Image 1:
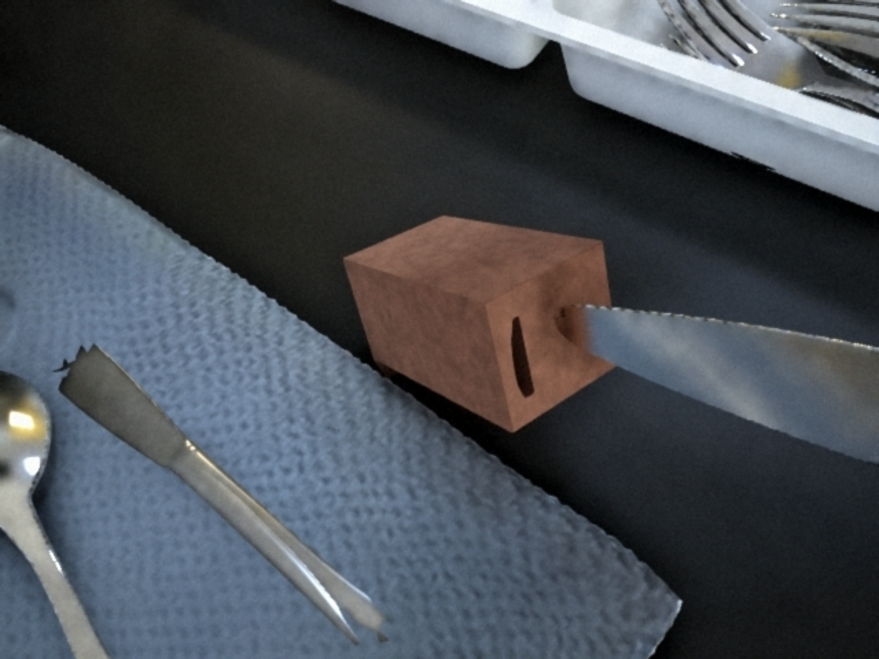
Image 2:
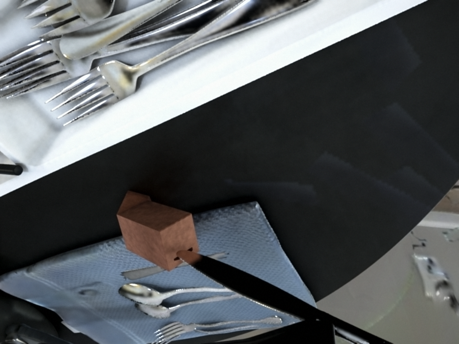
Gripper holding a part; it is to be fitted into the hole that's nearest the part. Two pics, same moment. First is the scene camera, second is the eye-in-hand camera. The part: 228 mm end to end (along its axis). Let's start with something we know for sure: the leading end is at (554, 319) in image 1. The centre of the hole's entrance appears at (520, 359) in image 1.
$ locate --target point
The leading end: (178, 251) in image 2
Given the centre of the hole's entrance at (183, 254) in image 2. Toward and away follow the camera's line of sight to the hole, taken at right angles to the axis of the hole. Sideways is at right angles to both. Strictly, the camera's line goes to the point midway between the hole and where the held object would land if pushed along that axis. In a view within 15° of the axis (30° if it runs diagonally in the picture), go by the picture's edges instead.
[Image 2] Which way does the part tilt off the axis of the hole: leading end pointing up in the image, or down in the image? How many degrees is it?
Up, 1 deg
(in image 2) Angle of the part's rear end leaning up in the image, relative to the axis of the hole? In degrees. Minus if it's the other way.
-1
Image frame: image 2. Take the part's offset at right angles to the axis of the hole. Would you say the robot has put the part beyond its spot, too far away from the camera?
No
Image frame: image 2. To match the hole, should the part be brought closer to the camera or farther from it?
Farther
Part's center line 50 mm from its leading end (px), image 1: (796, 392)
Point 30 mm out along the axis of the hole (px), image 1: (636, 405)
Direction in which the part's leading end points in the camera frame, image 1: [-0.55, -0.22, 0.81]
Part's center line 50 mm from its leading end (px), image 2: (226, 275)
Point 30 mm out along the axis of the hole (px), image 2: (210, 267)
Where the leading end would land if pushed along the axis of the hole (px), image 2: (174, 250)
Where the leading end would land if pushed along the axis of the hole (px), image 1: (542, 315)
